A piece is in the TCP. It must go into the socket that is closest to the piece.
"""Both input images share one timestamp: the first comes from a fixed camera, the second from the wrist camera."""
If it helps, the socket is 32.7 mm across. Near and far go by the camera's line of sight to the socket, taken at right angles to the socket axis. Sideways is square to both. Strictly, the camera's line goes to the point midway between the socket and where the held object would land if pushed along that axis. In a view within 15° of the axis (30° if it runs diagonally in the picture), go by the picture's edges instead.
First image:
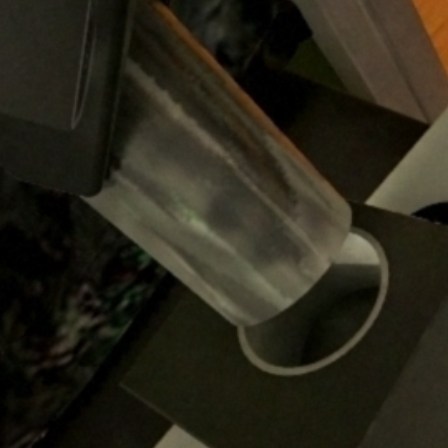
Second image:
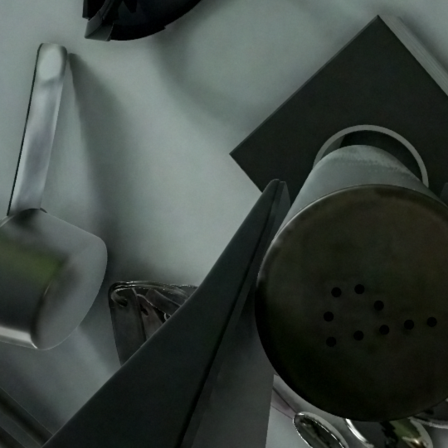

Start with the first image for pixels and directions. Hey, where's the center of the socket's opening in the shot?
(310, 295)
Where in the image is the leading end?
(287, 258)
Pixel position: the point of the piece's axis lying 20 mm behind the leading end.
(213, 188)
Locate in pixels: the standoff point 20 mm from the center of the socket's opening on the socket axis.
(257, 241)
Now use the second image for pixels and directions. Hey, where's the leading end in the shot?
(359, 202)
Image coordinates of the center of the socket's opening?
(368, 183)
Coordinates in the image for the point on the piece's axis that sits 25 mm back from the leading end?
(362, 220)
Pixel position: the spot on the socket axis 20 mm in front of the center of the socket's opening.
(352, 204)
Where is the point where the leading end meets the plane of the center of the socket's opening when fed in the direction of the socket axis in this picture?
(369, 189)
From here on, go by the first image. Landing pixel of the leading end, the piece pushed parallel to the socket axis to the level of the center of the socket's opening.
(317, 290)
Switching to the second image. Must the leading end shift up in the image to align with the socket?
yes
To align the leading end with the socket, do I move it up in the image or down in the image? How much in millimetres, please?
1.8 mm up
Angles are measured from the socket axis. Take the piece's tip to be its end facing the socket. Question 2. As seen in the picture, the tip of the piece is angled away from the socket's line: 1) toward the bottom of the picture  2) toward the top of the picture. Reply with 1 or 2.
1
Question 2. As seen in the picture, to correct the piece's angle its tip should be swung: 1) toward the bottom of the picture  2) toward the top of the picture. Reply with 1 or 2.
2
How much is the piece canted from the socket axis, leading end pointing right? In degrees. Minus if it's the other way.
-15
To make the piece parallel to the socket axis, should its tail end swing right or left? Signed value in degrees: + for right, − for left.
-15
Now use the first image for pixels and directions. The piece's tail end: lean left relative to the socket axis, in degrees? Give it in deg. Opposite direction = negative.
2
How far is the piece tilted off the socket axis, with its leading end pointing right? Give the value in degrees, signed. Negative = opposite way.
2
